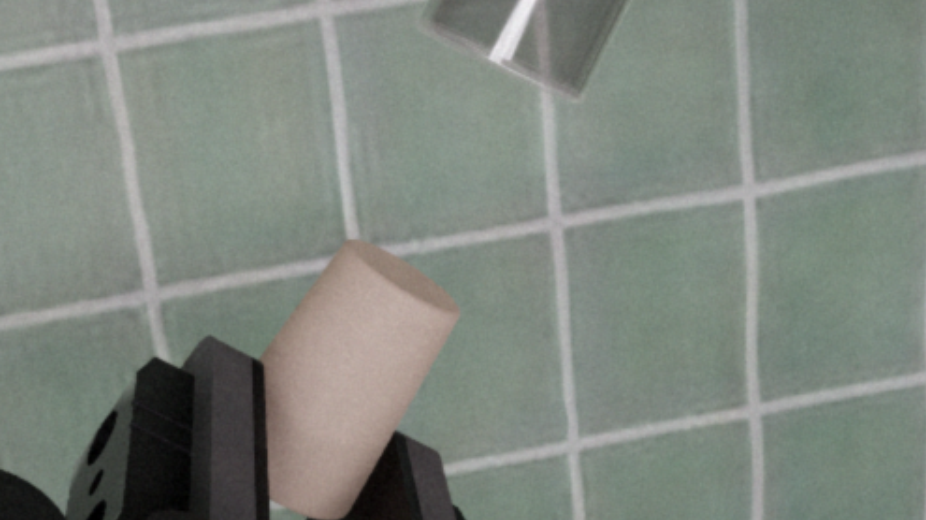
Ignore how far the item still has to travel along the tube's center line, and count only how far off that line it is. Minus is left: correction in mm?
-0.8 mm
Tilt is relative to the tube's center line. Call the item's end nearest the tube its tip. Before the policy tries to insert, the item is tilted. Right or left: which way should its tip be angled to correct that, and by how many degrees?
Left, 7 degrees
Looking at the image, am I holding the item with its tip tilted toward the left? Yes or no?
No
